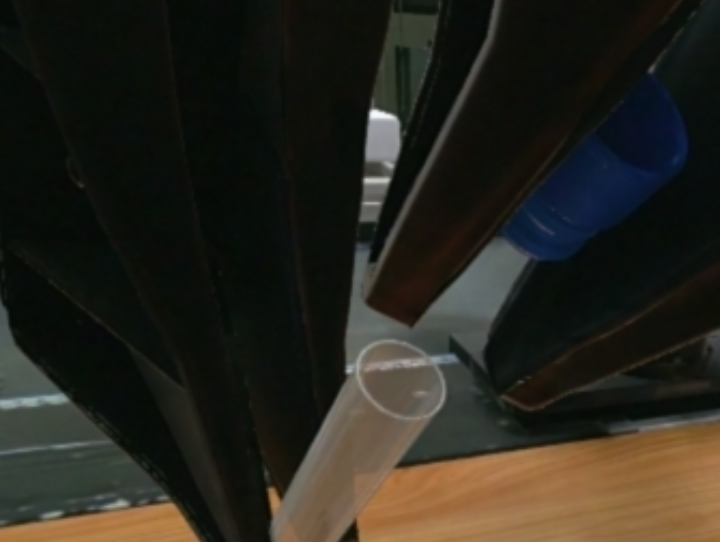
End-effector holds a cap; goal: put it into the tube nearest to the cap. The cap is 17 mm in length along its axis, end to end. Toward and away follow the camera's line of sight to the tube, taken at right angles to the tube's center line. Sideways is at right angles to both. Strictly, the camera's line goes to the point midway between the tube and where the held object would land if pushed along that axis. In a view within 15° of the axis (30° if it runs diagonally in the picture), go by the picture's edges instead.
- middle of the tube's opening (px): (402, 379)
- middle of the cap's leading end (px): (530, 219)
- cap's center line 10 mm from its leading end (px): (586, 160)
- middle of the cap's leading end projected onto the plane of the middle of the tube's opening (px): (425, 374)
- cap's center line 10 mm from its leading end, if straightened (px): (582, 143)
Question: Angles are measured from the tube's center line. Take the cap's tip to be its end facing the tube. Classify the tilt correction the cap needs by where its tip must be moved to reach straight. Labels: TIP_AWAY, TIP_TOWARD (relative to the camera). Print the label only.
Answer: TIP_TOWARD
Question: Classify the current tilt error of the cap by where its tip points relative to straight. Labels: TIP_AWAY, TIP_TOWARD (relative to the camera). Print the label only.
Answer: TIP_AWAY
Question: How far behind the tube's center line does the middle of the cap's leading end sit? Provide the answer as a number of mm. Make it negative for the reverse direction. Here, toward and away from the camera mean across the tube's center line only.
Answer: 3.0
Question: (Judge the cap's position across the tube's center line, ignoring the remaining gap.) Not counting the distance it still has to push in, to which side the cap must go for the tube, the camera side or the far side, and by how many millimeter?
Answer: To the camera side, 3.0 mm.
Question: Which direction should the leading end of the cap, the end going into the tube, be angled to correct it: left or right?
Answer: right
